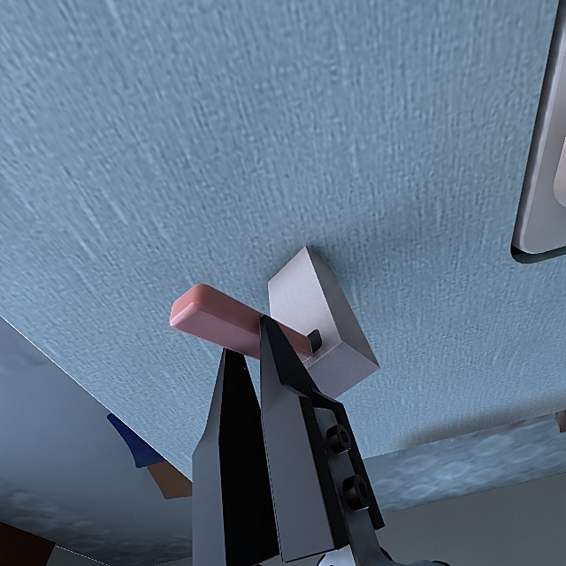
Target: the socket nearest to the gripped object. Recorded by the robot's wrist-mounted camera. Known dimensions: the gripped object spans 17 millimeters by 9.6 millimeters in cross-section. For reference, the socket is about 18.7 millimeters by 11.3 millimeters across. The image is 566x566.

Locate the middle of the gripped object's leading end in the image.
[299, 355]

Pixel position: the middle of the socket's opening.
[305, 348]

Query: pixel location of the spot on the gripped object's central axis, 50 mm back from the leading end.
[202, 312]

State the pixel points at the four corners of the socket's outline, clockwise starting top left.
[289, 350], [317, 326], [323, 345], [291, 369]

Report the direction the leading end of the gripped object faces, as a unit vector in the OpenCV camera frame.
[0.65, 0.44, 0.62]

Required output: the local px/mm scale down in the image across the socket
2.3

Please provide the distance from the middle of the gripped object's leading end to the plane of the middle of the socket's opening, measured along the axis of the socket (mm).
1 mm

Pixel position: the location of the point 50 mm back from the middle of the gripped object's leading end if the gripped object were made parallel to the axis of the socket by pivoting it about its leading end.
[200, 294]

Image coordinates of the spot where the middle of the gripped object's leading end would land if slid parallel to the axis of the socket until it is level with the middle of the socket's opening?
[301, 356]

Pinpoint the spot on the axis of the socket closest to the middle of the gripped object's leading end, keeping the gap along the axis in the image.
[302, 346]

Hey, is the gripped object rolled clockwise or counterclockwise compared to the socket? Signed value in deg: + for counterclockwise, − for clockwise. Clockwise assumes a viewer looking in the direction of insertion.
-11

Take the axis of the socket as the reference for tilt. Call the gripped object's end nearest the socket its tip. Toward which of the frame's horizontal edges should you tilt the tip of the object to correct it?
Toward the bottom edge

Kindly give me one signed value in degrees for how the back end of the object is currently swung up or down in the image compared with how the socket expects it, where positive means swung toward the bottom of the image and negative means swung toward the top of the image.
+5°

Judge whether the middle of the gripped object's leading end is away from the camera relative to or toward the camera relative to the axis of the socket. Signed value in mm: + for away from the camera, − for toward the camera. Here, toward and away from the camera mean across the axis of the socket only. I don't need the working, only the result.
-1

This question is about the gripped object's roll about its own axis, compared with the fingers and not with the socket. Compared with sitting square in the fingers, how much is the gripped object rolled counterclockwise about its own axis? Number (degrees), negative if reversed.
-7

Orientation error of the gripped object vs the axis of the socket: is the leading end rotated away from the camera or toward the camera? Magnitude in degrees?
away, 12°

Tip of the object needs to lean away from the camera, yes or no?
No
